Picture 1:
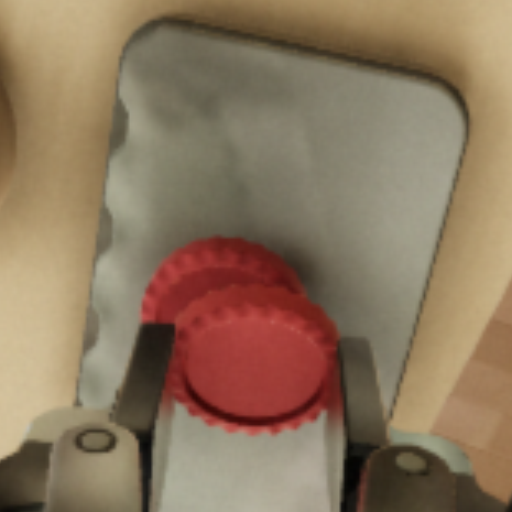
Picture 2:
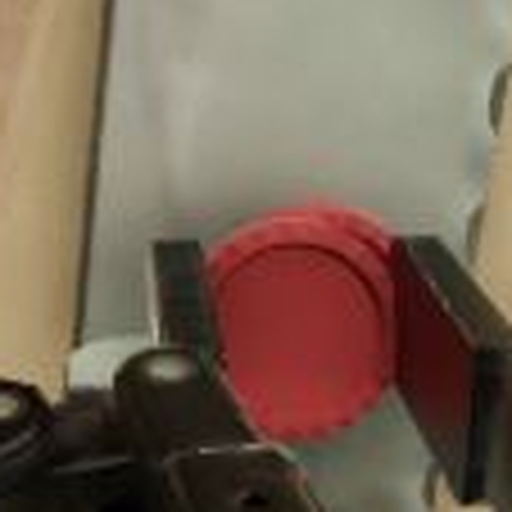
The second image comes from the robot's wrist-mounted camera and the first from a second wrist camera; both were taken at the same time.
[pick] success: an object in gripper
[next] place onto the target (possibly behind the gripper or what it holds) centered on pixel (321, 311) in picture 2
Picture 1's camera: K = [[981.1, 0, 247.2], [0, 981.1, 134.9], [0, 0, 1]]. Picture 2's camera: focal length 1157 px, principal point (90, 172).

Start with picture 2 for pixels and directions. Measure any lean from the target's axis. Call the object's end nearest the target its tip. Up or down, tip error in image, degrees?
Down 12°
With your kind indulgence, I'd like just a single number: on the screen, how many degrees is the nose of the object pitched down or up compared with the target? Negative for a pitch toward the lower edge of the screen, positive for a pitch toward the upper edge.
-12°
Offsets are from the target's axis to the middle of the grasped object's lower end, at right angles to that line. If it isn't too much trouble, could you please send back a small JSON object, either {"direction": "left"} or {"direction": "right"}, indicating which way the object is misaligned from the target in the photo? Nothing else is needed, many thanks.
{"direction": "left"}
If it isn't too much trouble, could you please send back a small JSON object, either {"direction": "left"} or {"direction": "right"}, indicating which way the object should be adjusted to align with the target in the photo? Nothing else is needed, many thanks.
{"direction": "right"}
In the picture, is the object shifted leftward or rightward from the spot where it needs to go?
It's shifted leftward.
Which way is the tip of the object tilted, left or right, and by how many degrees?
Right, 5 degrees
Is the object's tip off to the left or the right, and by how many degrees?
The right, 5°
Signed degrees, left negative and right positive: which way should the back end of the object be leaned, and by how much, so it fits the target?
+5°
